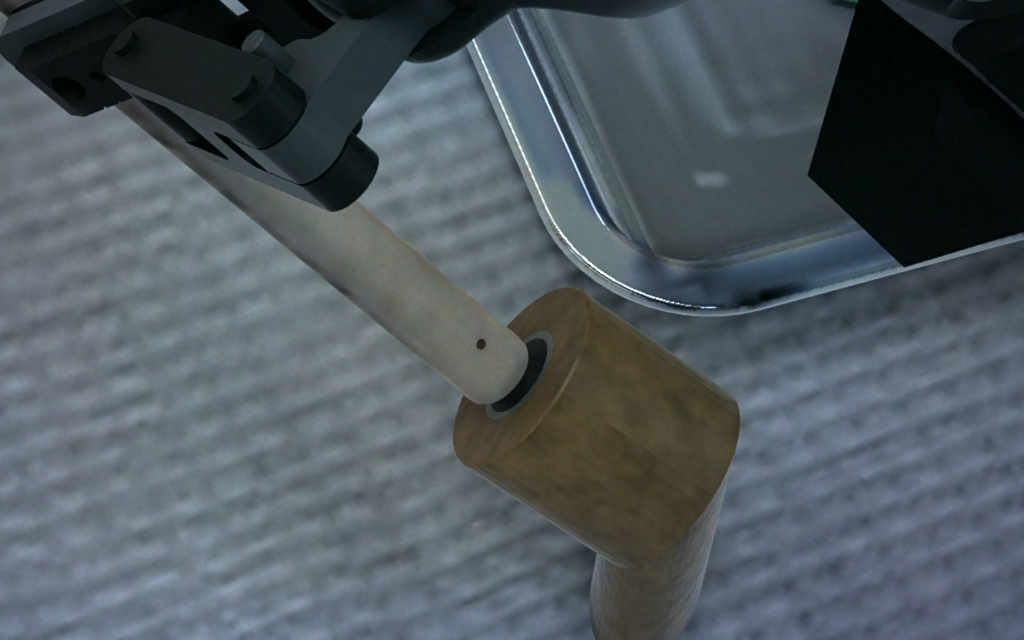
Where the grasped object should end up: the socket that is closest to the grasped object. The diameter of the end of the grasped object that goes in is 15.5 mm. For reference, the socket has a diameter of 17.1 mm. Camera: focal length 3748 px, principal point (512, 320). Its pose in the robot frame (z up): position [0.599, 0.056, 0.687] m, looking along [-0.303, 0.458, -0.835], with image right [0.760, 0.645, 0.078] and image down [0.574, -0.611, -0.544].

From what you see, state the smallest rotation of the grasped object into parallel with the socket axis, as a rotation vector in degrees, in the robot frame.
[4, -8, 0]

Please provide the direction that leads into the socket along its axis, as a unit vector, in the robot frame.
[0.76, 0.35, -0.55]

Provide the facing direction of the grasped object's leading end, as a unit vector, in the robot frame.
[0.68, 0.31, -0.67]

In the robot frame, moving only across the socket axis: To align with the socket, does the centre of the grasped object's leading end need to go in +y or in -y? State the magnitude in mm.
2.2 mm +y

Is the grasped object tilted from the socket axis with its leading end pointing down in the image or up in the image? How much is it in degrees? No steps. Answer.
5.0 degrees down

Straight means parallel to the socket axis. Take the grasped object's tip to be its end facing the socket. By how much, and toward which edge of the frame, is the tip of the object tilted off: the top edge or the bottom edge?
5.0° toward the bottom edge

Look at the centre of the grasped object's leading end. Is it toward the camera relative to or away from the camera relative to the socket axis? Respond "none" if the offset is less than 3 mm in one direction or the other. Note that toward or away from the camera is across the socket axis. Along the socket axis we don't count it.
none

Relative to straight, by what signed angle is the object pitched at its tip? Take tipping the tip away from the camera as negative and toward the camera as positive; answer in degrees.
-7.0°

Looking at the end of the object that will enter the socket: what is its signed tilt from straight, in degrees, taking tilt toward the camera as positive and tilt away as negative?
-7.0°

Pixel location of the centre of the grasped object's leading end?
(504, 376)

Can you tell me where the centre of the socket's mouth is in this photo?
(519, 375)

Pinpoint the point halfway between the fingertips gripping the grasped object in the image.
(83, 9)

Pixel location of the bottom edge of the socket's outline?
(494, 411)

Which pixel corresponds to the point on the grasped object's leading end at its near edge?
(519, 388)

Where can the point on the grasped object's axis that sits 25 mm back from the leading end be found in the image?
(418, 304)

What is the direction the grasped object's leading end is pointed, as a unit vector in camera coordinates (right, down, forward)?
[0.66, 0.56, 0.49]

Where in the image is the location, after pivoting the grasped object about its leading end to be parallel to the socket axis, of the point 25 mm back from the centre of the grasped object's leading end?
(406, 310)

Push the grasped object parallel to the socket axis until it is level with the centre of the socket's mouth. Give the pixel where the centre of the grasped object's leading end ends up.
(516, 385)
